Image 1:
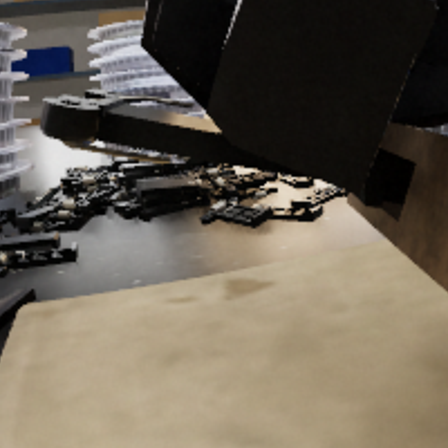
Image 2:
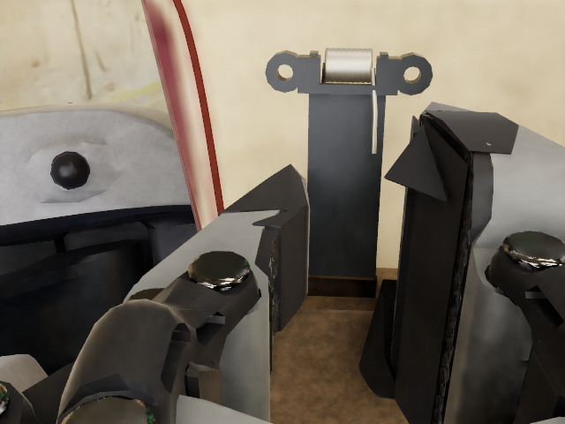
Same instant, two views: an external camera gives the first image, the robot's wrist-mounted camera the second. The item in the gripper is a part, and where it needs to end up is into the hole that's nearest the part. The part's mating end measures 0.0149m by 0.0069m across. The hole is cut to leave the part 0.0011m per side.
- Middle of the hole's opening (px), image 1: [387, 181]
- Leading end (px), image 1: [372, 175]
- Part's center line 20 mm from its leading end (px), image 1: [247, 154]
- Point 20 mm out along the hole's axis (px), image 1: [267, 149]
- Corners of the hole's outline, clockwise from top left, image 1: [379, 147], [416, 163], [398, 221], [364, 196]
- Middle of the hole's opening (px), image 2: [339, 285]
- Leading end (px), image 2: [340, 275]
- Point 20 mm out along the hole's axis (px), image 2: [341, 204]
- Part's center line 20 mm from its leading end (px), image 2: [343, 189]
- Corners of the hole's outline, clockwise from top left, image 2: [301, 273], [376, 275], [378, 298], [299, 295]
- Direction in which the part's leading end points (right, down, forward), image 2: [0.00, 0.93, 0.37]
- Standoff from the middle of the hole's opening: 2.7 mm
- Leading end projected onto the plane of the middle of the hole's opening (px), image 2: [340, 285]
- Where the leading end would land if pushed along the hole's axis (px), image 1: [387, 179]
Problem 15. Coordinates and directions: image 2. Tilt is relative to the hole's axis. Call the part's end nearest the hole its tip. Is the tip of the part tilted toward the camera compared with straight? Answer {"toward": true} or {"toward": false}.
{"toward": true}
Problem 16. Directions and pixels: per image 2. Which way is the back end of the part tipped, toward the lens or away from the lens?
Away from the lens
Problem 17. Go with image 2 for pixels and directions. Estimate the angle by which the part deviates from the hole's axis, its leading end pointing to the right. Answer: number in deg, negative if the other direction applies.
-1
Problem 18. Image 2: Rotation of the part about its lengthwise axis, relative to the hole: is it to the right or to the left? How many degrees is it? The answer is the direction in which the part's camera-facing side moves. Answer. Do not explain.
1° left
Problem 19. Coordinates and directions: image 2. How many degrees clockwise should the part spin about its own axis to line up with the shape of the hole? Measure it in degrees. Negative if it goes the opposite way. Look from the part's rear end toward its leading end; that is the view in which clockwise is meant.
-1
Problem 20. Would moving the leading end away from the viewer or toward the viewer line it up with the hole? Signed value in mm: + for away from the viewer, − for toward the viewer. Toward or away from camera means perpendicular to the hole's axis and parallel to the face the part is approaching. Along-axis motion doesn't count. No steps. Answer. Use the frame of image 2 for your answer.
+0.2
